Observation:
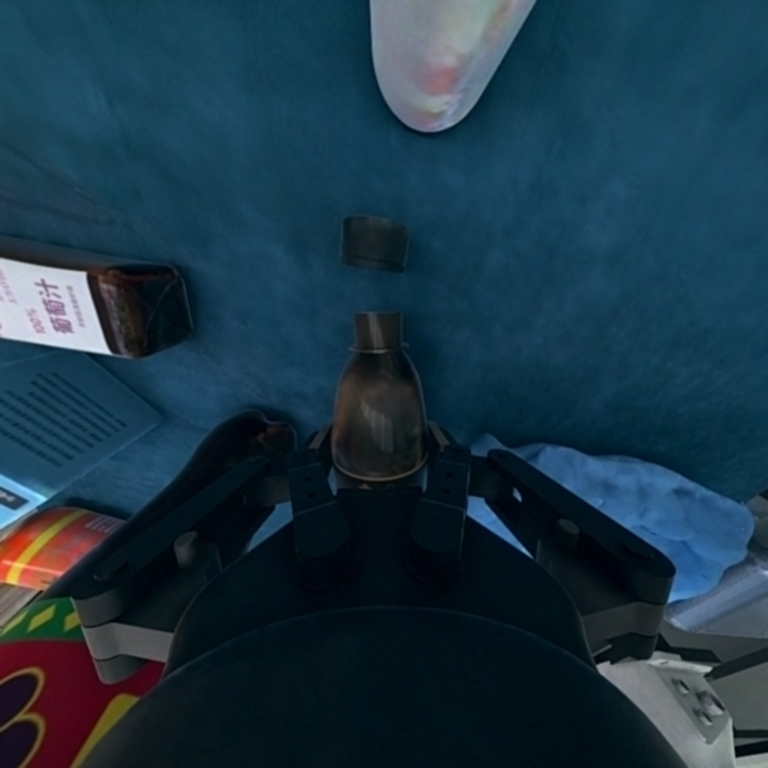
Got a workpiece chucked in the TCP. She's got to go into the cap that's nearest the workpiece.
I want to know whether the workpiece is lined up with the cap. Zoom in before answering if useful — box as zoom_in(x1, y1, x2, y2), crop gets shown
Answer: zoom_in(180, 190, 480, 490)
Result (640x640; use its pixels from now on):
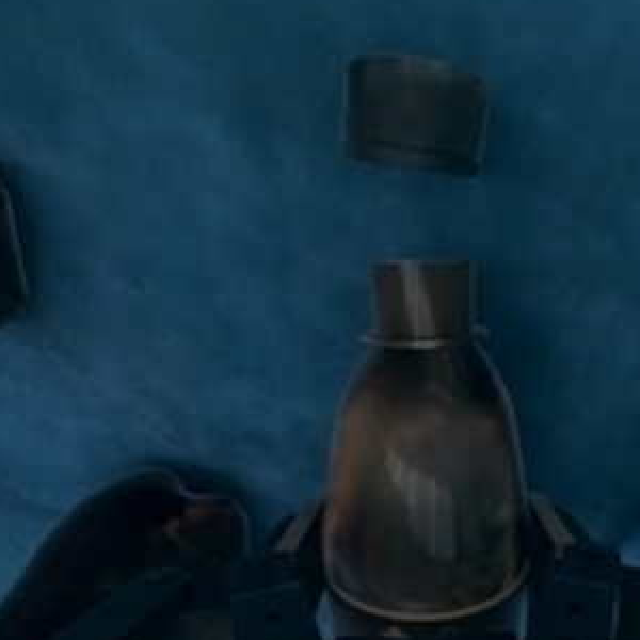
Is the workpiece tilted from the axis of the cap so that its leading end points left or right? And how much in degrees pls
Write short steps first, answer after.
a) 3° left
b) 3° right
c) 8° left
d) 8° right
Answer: Leading end at [421, 260]
50 mm back along its center line: [426, 452]
If it were straight, that would be at [400, 439]
The difference has a component of 26.1 px right
At about 3.56 px/mm, that's 26.1 / 3.56 = 7.3 mm
Its tail end leans asin(7.3 / 50) = 8° that way, so its leading end points left
=> c
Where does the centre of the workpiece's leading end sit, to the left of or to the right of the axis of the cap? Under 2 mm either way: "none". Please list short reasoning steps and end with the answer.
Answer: Leading end at [421, 260], cap at [409, 168]
Gap along the axis ≈ 19.4 mm
Pushed straight in, it lands at [432, 171]
Its miss has a component of 22.8 px right
Scale that way ≈ 4.49 px/mm
Offset = 22.8 / 4.49 = 5.1 mm
=> Right
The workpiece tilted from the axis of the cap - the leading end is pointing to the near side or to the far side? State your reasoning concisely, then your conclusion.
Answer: If it were straight, the workpiece would be seen about 99° from end-on
It's seen about 90° from end-on
Its tail end leans 99 - 90 = 9° to the near side, so its leading end points to the far side
=> Far side
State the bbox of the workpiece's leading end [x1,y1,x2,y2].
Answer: [369, 259, 473, 261]
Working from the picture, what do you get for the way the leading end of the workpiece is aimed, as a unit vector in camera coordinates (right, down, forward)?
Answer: [-0.02, -0.95, -0.31]
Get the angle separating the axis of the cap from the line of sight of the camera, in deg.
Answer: 90°
